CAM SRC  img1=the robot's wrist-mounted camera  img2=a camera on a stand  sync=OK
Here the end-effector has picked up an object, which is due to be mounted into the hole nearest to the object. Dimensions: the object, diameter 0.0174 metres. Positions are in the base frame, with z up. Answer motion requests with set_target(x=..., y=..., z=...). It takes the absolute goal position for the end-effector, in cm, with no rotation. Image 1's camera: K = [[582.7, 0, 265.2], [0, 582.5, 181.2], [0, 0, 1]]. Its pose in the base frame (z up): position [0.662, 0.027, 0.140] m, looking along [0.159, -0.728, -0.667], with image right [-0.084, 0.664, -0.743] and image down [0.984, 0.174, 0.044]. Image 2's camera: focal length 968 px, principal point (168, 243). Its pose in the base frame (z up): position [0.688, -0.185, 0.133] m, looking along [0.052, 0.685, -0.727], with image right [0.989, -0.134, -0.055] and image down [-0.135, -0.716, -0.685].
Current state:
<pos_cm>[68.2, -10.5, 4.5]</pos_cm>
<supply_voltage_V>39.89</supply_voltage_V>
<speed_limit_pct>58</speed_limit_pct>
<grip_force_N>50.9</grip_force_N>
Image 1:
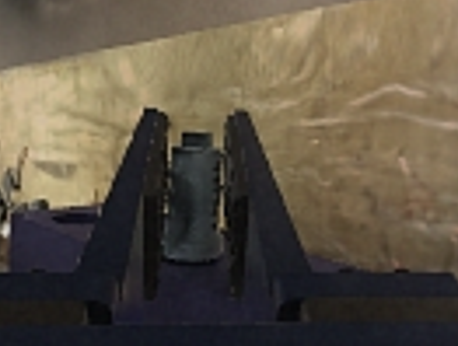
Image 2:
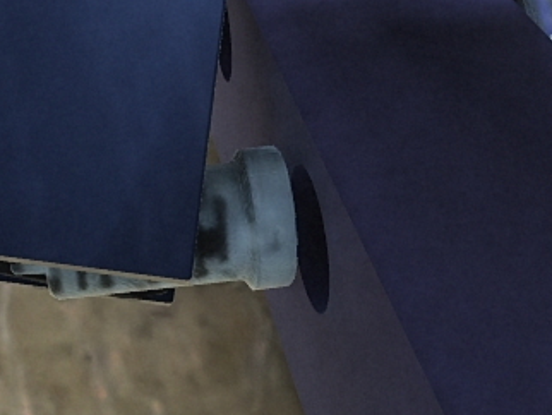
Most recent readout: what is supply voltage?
39.89 V
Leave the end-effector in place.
set_target(x=68.2, y=-10.5, z=4.5)
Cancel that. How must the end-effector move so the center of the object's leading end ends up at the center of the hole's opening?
set_target(x=68.5, y=-10.8, z=4.3)
